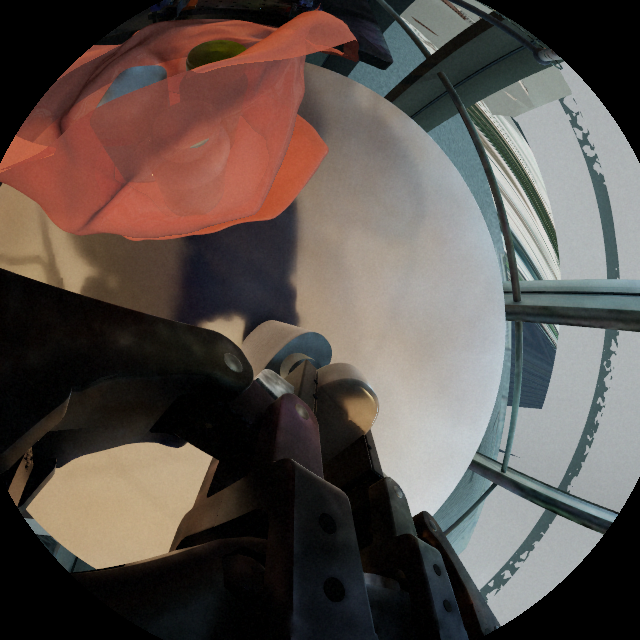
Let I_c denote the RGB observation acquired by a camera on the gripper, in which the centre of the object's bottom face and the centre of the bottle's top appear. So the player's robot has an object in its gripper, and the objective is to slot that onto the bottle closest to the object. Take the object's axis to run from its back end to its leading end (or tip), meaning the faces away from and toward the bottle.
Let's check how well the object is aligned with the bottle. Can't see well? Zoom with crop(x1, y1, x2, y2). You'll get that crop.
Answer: crop(270, 330, 410, 470)
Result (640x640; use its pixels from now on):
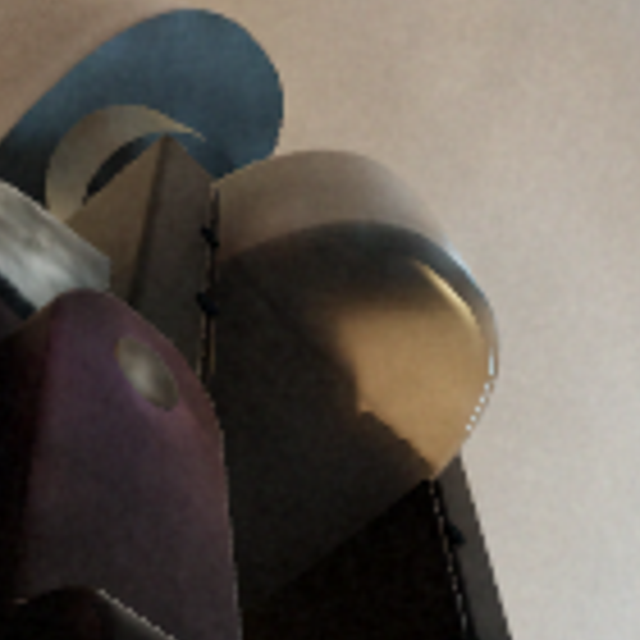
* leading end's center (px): [229, 347]
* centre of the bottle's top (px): [165, 216]
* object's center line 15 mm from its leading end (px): [234, 424]
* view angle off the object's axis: 25.5°
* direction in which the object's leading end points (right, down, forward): [-0.03, -0.09, 1.00]
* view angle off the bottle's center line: 26.6°
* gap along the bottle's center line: 13.8 mm
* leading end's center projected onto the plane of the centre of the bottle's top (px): [175, 297]
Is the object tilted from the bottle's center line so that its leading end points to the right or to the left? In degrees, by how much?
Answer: 22.0° right
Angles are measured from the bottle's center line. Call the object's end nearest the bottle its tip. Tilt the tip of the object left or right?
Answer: Left
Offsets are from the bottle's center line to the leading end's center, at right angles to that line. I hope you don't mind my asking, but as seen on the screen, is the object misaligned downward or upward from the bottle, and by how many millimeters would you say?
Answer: Downward, 9.1 mm
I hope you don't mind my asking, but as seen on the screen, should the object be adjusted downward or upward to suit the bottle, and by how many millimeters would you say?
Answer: Upward, 9.1 mm
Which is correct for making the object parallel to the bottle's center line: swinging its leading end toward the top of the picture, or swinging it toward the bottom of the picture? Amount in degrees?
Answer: 1.2° down
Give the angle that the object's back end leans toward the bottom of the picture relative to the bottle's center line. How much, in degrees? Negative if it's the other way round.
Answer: 1.2
